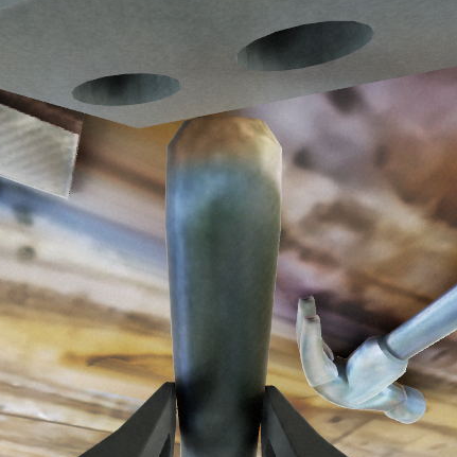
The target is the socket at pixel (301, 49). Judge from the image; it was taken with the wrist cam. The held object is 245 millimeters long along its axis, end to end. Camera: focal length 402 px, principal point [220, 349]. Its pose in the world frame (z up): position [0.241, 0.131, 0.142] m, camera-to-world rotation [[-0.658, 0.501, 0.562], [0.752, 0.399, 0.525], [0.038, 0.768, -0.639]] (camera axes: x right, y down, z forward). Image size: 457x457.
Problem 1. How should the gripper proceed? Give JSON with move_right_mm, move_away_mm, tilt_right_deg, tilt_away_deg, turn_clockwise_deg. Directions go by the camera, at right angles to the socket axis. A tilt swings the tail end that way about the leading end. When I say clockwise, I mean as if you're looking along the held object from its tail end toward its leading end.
{"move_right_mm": 17.5, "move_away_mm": -0.5, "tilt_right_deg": 6, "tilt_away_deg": -2, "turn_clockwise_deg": 0}

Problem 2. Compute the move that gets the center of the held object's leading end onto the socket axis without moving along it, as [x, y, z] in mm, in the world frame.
[-13.2, 11.2, 2.0]

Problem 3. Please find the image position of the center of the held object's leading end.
[223, 123]

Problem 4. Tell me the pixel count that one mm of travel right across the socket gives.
4.9

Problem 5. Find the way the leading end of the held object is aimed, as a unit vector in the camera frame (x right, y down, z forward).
[0.01, -0.93, -0.37]

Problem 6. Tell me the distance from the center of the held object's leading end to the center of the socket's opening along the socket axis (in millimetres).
11.7

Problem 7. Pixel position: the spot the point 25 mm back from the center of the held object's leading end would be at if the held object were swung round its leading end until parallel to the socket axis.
[232, 237]

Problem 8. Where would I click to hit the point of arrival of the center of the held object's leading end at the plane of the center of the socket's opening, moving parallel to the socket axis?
[219, 62]

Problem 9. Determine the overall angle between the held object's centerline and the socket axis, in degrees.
6
